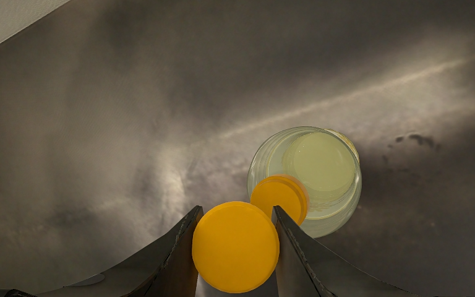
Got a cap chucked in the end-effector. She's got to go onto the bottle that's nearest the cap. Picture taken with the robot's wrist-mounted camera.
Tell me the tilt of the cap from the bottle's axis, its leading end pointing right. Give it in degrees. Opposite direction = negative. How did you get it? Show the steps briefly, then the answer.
Leading end at [236, 241]
10 mm back along its center line: [235, 245]
If it were straight, that would be at [227, 249]
The difference has a component of 7.7 px right
At about 2.45 px/mm, that's 7.7 / 2.45 = 3.1 mm
Its rear end leans asin(3.1 / 10) = 18° that way, so its leading end points left
Final answer: -18
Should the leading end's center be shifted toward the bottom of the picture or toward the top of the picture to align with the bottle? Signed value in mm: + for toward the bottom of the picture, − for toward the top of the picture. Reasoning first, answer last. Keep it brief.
Leading end at [236, 241], bottle at [274, 207]
Gap along the axis ≈ 36.1 mm
Pushed straight on, it lands at [260, 218]
Its miss has a component of 12.2 px toward the bottom of the picture
Scale that way ≈ 1.91 px/mm
Offset = 12.2 / 1.91 = 6.4 mm
Final answer: -6.4
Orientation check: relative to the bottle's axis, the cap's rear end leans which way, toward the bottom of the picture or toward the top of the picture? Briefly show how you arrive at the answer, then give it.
Leading end at [236, 241]
10 mm back along its center line: [235, 245]
If it were straight, that would be at [227, 249]
The difference has a component of 5.2 px toward the top of the picture
At about 2.57 px/mm, that's 5.2 / 2.57 = 2.0 mm
Its rear end leans asin(2.0 / 10) = 12° that way, so its leading end points toward the bottom of the picture
Final answer: Up
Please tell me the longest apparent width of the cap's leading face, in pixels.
82
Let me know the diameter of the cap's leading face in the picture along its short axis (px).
79
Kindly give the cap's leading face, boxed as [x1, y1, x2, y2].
[197, 201, 276, 283]
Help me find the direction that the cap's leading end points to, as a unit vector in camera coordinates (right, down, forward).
[0.03, 0.15, 0.99]
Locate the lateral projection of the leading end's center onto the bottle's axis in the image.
[253, 227]
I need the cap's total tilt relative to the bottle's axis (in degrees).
22
